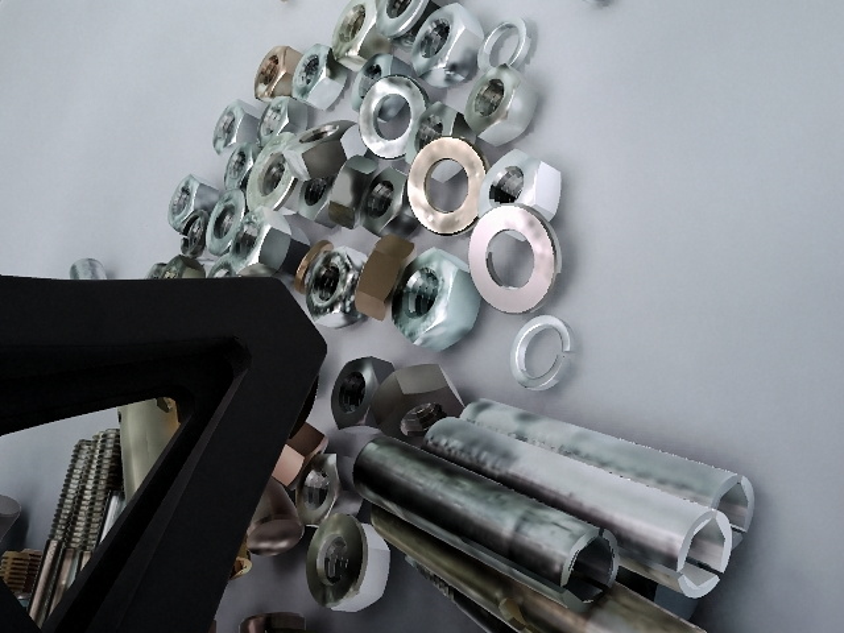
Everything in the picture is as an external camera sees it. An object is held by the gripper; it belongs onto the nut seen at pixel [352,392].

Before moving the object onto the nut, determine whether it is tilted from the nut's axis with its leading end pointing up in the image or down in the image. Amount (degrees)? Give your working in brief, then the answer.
Leading end at (296, 388)
10 mm back along its center line: (238, 377)
If it were straight, that would be at (242, 373)
The difference has a component of 4.4 px down in the image
At about 6.57 px/mm, that's 4.4 / 6.57 = 0.7 mm
Its rear end leans asin(0.7 / 10) = 4° that way, so its leading end points up in the image
Answer: Up, 4°
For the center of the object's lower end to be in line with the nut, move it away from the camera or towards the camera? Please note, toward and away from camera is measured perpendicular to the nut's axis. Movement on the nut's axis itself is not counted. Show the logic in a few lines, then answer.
Leading end at (296, 388), nut at (352, 392)
Gap along the axis ≈ 15.9 mm
Pushed straight on, it lands at (372, 410)
Its miss has a component of 25.0 px towards the camera
Scale that way ≈ 3.41 px/mm
Offset = 25.0 / 3.41 = 7.3 mm
Answer: Away
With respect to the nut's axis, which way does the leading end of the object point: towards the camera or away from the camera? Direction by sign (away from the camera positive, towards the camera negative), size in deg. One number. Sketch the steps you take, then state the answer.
If it were straight, the object would be seen about 58° from end-on
It's seen about 64° from end-on
Its rear end leans 64 - 58 = 6° away from the camera, so its leading end points towards the camera
Answer: -6
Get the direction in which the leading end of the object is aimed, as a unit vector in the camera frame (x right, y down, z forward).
[0.81, 0.22, 0.54]
